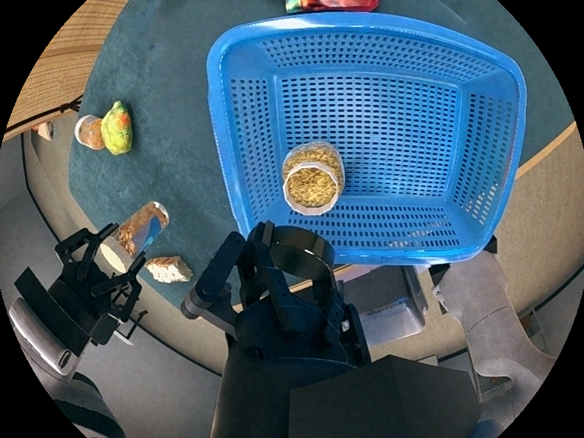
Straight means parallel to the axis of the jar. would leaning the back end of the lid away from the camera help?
no
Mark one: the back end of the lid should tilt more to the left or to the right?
right
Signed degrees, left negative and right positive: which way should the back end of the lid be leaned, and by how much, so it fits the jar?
+9°
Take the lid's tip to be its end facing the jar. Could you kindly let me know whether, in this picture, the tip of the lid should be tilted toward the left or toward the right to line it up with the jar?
The tip should be tilted toward the left.
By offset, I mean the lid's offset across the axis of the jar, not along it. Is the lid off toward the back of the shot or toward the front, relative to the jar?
Toward the back
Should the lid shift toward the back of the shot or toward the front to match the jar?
Toward the front
